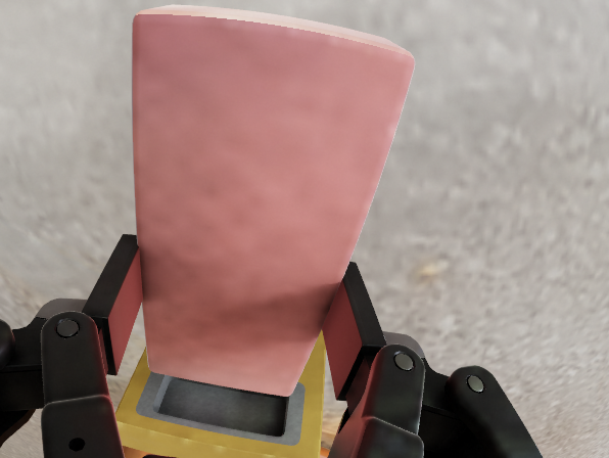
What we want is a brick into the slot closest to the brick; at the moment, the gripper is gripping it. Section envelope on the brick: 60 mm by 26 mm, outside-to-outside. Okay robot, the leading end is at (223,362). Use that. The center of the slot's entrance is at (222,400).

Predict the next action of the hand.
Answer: Swing the brick's rear end 4.1° left and 4.5° to the far side, pivoting on its leading end. Roll it 3.5° clockwise, as seen from its rear end. Then guide it straight in.

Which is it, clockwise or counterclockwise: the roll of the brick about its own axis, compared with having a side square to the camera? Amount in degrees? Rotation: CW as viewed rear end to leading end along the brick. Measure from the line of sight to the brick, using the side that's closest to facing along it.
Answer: 1.2° clockwise

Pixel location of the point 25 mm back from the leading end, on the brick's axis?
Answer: (229,325)

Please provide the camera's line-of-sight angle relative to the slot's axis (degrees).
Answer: 32.9

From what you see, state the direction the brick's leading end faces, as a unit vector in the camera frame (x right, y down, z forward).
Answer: [-0.10, 0.73, 0.68]

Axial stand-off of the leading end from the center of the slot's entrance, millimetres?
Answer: 31 mm

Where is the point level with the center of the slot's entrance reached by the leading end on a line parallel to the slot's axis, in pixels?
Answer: (222,401)
